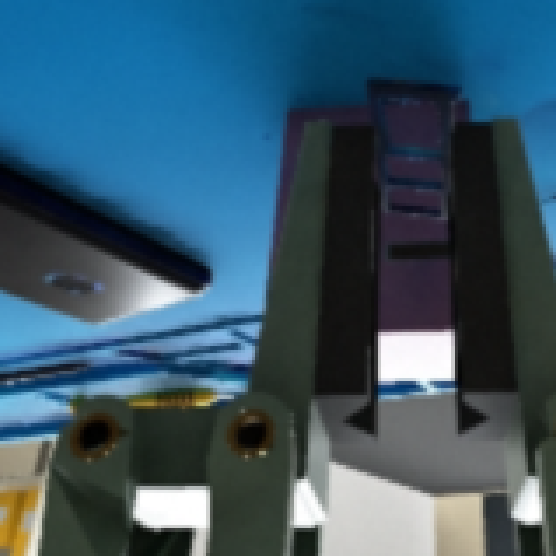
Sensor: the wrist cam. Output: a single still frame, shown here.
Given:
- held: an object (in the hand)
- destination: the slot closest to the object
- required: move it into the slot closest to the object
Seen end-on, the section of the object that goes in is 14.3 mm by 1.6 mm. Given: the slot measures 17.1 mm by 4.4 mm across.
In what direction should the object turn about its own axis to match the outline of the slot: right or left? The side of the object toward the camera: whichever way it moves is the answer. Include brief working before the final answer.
Across its leading end, its midline runs from (383, 209) to (449, 216)
Matched to the slot, that would run from (382, 213) to (449, 212)
So it's rolled about 9° left
So: Right
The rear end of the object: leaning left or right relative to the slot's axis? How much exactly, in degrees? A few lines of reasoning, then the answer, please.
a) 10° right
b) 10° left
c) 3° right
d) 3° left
Leading end at (416, 212)
30 mm back along its center line: (408, 115)
If it were straight, that would be at (399, 125)
The difference has a component of 10.4 px right
At about 5.84 px/mm, that's 10.4 / 5.84 = 1.8 mm
Its rear end leans asin(1.8 / 30) = 3° that way, so its leading end points left
So: c
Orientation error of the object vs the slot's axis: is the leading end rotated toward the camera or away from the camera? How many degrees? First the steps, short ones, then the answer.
Leading end at (416, 212)
30 mm back along its center line: (408, 115)
If it were straight, that would be at (399, 125)
The difference has a component of 8.8 px away from the camera
At about 4.66 px/mm, that's 8.8 / 4.66 = 1.9 mm
Its rear end leans asin(1.9 / 30) = 4° that way, so its leading end points toward the camera
So: 4° toward
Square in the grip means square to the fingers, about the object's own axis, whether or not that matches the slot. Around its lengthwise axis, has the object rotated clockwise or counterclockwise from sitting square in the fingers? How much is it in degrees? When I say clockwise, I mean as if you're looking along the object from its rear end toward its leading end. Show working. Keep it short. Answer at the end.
Across its leading end, its midline runs from (383, 209) to (449, 216)
Square in the fingers, that would run from (382, 214) to (449, 211)
So it's rolled about 10° clockwise
So: 10° clockwise
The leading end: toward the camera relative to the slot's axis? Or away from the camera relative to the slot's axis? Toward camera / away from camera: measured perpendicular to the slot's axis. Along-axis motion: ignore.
Toward
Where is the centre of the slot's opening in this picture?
(423, 250)
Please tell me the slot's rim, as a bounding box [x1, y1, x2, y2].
[389, 241, 458, 259]
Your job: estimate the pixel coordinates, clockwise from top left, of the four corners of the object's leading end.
(383, 206), (449, 213), (448, 219), (382, 212)
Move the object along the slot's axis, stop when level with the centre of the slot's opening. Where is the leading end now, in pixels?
(427, 275)
